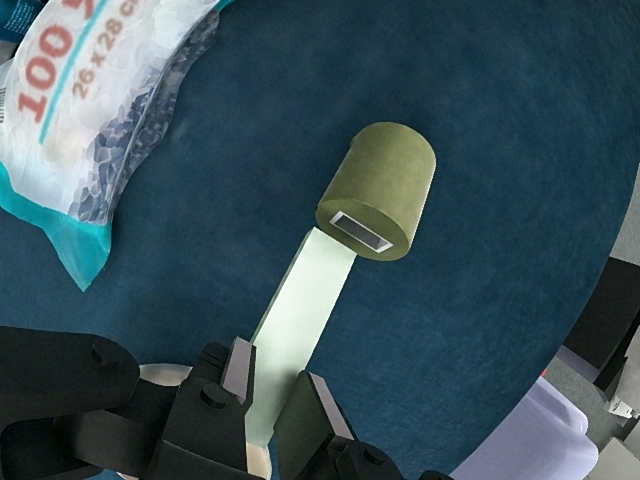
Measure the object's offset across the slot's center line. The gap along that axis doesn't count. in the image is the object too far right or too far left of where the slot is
too far left
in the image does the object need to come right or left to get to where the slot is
right
